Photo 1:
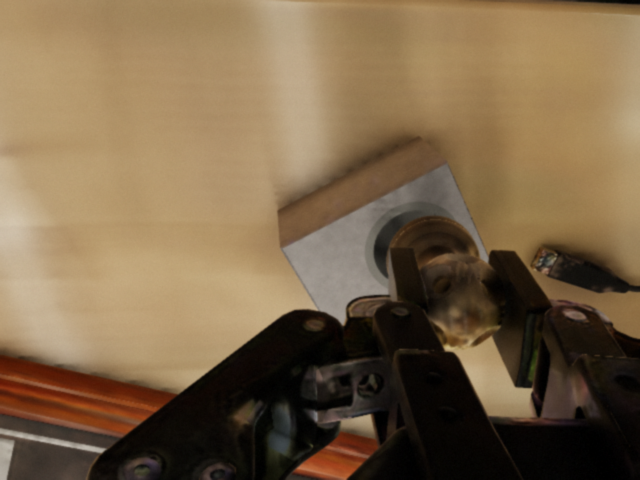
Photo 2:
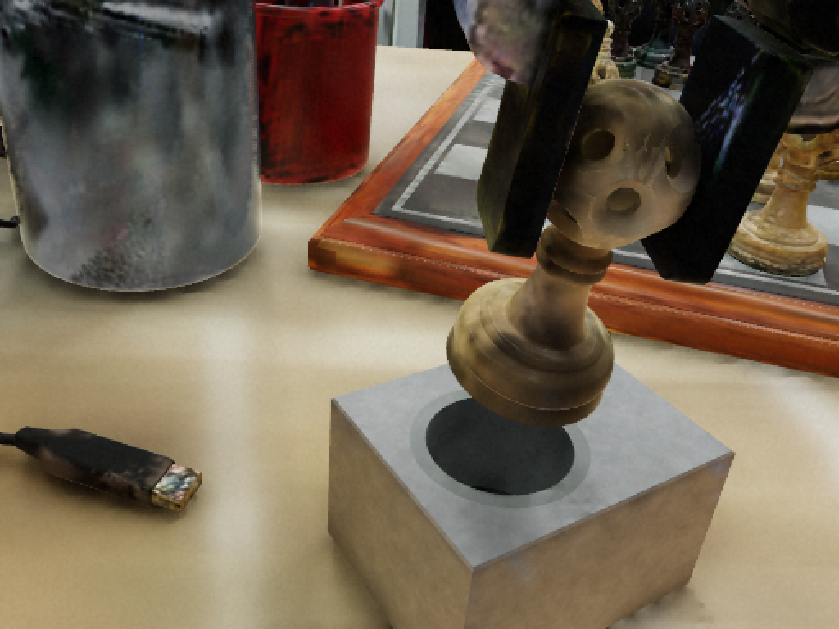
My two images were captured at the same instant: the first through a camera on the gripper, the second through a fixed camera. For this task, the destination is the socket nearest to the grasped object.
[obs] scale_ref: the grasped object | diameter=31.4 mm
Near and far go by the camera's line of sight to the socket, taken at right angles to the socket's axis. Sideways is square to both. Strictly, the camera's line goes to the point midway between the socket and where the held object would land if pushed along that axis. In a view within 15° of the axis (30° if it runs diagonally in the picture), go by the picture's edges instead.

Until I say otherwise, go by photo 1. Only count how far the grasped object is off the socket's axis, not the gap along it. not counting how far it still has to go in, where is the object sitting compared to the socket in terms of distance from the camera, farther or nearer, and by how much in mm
nearer, 6.2 mm
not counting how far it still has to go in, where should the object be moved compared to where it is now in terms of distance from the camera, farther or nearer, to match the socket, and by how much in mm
farther, 6.2 mm
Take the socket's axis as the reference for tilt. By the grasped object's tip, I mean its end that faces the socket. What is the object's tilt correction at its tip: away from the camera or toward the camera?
The tip needs 13° toward the camera.
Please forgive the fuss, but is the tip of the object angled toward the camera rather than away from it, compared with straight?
No
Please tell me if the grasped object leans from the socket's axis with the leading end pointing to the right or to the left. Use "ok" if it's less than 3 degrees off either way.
ok
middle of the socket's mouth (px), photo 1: [413, 248]
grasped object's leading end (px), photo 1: [431, 260]
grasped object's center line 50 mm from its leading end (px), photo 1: [459, 307]
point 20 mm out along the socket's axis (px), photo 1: [427, 271]
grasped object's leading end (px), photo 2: [524, 364]
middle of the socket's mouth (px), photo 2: [499, 442]
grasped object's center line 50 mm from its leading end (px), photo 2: [623, 140]
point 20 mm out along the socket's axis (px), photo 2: [512, 366]
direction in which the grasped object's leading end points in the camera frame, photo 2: [-0.22, 0.72, 0.66]
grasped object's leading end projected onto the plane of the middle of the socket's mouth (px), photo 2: [507, 464]
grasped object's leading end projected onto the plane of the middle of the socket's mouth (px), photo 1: [413, 232]
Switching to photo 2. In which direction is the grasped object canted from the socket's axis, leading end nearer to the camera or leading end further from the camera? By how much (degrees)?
further, 9 degrees
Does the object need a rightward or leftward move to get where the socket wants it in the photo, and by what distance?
Leftward, 2.3 mm
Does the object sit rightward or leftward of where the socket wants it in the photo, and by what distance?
Rightward, 2.3 mm
